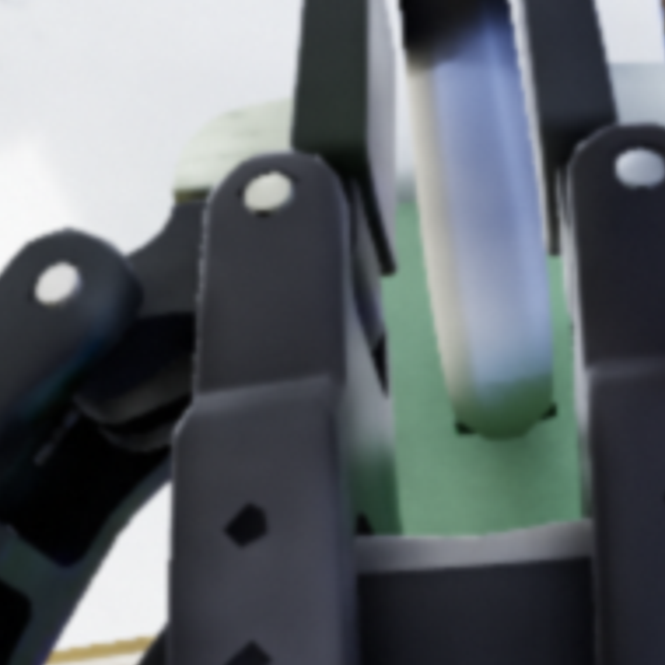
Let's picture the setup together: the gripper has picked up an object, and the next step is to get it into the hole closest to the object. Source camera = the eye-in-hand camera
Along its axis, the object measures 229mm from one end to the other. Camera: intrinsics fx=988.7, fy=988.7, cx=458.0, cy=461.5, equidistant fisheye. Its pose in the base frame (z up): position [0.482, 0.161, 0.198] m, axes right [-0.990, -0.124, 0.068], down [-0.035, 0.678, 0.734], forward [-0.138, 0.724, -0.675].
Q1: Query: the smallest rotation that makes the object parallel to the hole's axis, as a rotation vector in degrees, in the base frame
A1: [1, 0, 6]
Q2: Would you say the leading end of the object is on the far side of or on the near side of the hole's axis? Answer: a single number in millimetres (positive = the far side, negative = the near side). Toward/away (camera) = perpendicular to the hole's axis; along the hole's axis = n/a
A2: -5
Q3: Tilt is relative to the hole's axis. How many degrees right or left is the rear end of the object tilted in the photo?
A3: 6° right.
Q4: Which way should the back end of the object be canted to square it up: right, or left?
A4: It should be canted left.
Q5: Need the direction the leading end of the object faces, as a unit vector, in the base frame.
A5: [-0.24, 0.97, -0.01]
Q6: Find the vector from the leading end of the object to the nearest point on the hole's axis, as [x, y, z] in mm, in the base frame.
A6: [-0.2, -0.1, -5.5]
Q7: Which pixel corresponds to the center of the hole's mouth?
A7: (505, 420)
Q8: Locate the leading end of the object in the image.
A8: (505, 434)
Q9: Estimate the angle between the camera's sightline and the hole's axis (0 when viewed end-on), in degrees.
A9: 45
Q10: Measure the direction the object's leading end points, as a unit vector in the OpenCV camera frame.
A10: [0.11, 0.66, 0.74]
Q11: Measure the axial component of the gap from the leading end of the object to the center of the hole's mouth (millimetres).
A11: 2
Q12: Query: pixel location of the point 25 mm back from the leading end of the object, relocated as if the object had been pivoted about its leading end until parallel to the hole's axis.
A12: (475, 323)
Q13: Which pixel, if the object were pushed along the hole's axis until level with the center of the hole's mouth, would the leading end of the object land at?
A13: (507, 443)
